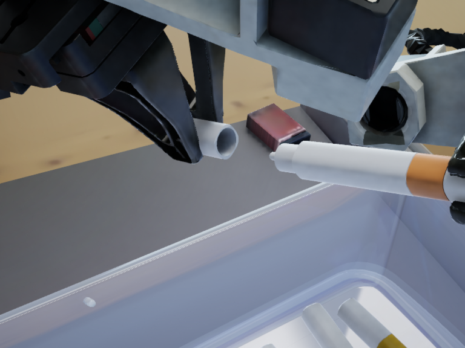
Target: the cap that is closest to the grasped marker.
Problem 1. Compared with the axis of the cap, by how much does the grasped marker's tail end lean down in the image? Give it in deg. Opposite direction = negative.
-3
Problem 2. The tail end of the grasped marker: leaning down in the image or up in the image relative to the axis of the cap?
up
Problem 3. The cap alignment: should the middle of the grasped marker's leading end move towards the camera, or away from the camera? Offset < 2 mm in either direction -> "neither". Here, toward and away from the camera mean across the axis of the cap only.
towards
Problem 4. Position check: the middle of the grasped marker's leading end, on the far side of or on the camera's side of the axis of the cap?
far side
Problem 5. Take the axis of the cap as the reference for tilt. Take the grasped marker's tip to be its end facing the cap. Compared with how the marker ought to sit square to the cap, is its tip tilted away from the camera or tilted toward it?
Away from the camera
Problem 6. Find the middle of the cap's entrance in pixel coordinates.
(226, 141)
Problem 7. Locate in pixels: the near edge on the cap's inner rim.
(217, 140)
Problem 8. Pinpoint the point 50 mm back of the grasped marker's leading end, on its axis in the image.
(388, 171)
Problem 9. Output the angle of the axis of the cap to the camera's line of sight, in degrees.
49 degrees
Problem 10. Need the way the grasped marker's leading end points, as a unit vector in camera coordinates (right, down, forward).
[-0.73, -0.12, 0.67]
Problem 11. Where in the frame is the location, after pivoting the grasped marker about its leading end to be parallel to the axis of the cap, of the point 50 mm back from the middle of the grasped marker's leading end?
(389, 180)
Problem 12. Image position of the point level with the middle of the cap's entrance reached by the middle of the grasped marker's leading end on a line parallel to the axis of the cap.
(230, 147)
